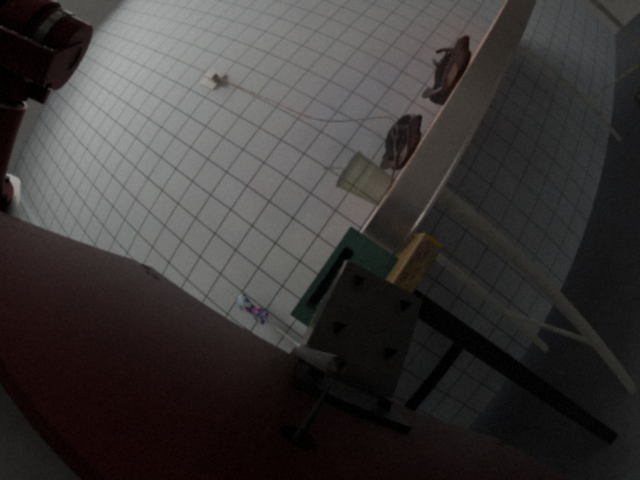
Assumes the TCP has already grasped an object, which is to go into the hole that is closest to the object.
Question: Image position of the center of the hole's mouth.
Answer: (329,279)
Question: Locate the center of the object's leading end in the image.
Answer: (332,293)
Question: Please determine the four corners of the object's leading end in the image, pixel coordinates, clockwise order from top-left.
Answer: (342,263), (352,268), (322,321), (312,316)
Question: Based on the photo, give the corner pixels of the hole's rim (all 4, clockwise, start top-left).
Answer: (345,245), (355,252), (314,311), (304,305)
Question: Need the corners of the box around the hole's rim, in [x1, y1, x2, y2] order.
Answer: [304, 245, 355, 311]
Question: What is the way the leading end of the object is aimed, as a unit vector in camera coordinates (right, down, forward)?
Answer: [0.15, -0.14, 0.98]
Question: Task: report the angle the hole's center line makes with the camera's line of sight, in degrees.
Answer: 6°
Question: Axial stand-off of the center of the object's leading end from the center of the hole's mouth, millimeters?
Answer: Unclear from nearly end-on: about 17 to 50 mm. A side view would settle it.
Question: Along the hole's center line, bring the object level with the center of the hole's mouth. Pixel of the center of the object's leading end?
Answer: (333,289)
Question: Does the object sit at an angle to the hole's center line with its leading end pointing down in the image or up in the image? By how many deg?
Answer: Hard to tell from this view: somewhere between 33° up and 1° up. A closer look or another angle would help.
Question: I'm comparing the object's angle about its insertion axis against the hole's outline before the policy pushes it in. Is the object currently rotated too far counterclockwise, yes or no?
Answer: Yes.
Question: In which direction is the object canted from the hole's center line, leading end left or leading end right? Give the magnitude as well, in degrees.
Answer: Unclear from this view: somewhere between 20° left and 12° right. A closer look or another angle would help.
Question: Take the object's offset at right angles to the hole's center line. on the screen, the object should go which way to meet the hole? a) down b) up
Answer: b
